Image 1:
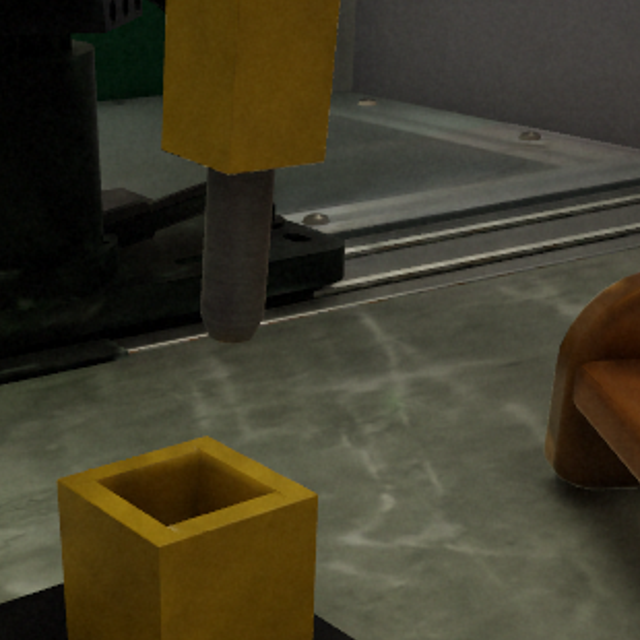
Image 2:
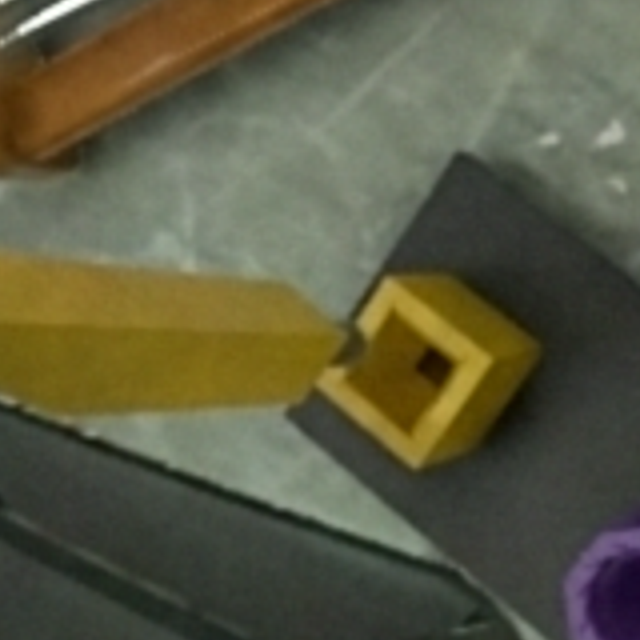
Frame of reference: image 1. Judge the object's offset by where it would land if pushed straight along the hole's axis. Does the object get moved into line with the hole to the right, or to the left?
left

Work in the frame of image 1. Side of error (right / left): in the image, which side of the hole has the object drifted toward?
Right

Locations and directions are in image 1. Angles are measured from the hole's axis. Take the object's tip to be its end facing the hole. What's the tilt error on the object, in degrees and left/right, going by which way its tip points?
3.4° left

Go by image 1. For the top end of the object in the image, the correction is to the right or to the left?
left

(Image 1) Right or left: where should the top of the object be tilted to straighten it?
left

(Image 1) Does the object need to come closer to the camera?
No.

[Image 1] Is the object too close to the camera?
Yes.

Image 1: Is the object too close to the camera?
Yes.
